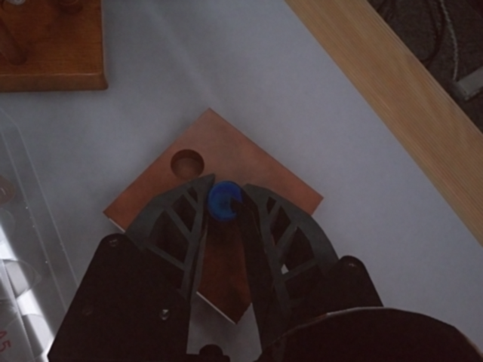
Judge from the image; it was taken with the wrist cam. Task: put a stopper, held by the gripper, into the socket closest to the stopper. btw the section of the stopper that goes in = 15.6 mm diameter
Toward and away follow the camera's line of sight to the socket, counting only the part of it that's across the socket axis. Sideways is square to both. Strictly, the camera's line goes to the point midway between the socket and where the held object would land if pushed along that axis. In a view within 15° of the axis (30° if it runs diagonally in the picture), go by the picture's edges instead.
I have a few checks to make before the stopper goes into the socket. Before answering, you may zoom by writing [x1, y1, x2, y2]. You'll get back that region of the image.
[130, 150, 250, 270]
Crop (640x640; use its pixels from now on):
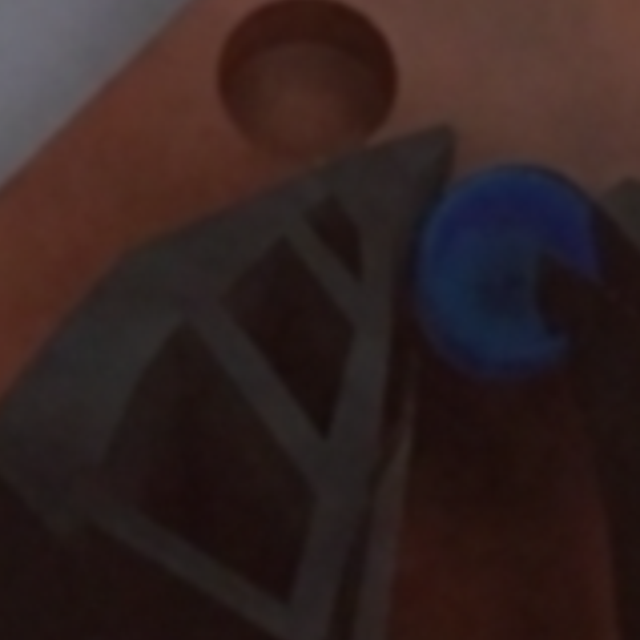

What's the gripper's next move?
Shift the stopper 8.4 mm away from the viewer. Then push it straight in.

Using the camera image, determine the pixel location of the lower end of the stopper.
[487, 320]

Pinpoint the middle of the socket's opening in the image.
[523, 249]

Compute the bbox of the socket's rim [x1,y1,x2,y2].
[433, 164, 611, 337]

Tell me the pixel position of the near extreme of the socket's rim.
[483, 328]

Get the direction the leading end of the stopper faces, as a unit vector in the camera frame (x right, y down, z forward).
[-0.19, 0.33, 0.92]

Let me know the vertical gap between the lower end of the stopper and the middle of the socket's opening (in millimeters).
2.3 mm

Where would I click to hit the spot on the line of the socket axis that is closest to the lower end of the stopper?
[526, 243]

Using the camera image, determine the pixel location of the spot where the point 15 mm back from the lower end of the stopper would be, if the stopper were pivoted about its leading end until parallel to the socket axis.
[509, 277]

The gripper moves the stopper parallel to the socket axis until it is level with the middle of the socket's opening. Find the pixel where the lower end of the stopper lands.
[485, 326]
